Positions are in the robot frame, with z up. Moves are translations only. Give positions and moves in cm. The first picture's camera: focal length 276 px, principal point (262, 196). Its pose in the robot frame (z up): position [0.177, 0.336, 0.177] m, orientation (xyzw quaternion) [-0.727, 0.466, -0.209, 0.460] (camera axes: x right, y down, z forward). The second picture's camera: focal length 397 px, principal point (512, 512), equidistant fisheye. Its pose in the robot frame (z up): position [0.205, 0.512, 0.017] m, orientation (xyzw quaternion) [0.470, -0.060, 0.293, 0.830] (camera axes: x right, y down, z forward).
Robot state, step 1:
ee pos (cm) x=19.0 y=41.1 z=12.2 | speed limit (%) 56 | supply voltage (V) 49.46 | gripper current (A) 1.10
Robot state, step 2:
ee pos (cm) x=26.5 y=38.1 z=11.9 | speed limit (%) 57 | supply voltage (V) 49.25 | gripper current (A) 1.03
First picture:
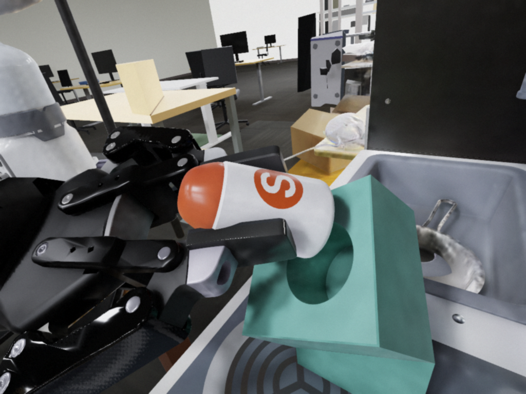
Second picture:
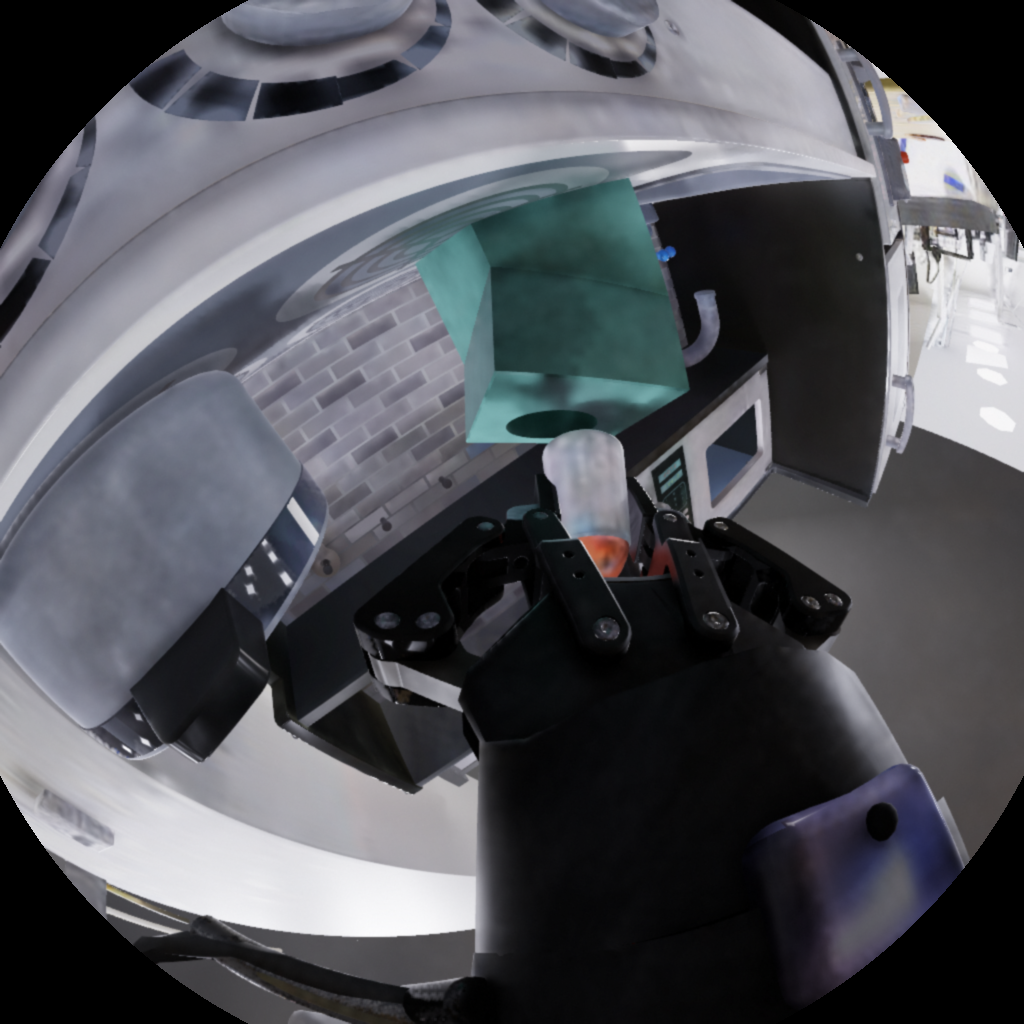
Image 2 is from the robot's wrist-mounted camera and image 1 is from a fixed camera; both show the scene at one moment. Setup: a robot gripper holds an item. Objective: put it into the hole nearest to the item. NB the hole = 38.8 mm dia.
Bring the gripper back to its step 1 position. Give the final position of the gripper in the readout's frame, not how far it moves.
x=19.0 y=41.1 z=12.2
